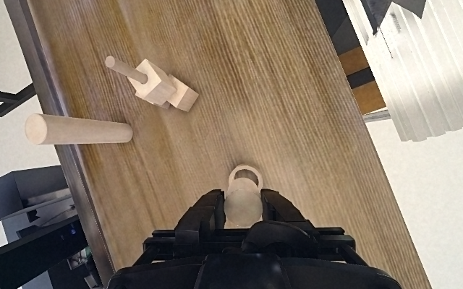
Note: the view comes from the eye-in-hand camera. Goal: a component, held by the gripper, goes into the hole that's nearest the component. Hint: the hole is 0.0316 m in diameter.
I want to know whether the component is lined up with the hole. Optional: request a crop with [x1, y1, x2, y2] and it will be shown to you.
[200, 120, 300, 220]
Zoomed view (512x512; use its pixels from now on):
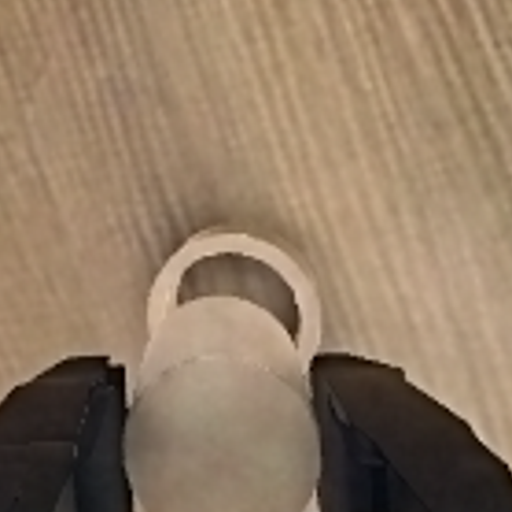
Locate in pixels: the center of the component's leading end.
(220, 372)
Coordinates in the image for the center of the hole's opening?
(231, 321)
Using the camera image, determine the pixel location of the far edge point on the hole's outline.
(209, 383)
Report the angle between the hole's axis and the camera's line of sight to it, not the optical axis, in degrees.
18°
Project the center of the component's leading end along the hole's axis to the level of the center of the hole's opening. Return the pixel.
(240, 314)
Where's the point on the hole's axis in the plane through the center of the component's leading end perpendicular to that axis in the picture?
(209, 381)
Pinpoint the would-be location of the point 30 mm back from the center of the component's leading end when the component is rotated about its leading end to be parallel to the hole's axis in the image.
(194, 449)
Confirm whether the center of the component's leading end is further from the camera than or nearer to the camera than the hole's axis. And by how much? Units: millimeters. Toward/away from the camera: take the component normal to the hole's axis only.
Nearer, 2.3 mm
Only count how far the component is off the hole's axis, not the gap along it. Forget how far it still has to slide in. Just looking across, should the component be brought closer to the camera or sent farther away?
farther away
